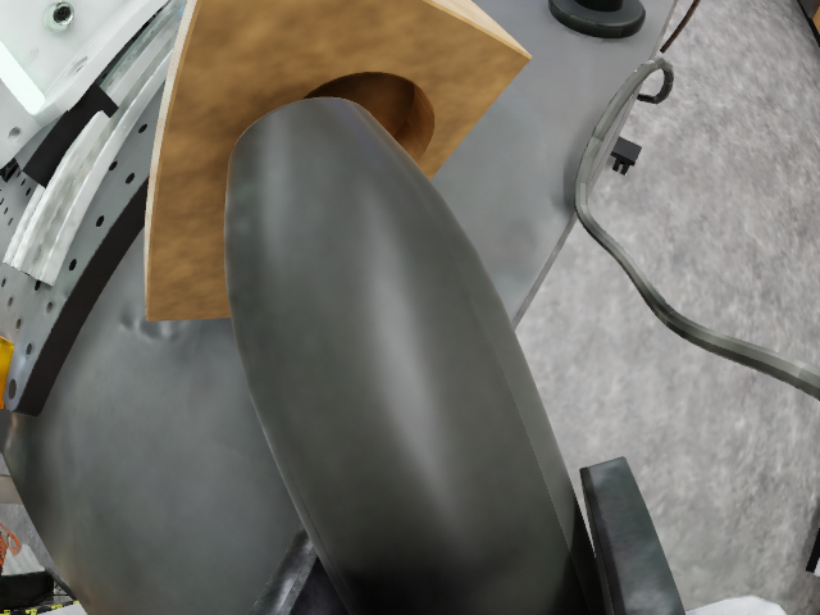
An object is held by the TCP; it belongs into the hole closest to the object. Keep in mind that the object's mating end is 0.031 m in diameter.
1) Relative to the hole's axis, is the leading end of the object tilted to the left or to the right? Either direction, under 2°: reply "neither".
neither
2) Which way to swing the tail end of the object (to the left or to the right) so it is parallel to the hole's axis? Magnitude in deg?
1° left
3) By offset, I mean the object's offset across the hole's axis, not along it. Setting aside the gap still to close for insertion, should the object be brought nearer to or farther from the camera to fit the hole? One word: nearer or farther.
farther
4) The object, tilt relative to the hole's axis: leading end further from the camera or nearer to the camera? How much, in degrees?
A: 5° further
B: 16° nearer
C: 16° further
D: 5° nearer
B
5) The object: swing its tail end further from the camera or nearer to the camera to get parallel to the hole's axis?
Nearer
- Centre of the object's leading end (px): (300, 141)
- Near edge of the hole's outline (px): (339, 77)
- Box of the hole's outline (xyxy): [275, 71, 434, 198]
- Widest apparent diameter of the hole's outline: 166 px
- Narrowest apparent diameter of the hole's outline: 117 px
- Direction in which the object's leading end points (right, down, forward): [-0.37, -0.92, 0.12]
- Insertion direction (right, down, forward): [-0.34, -0.86, 0.39]
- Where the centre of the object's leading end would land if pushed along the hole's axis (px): (295, 126)
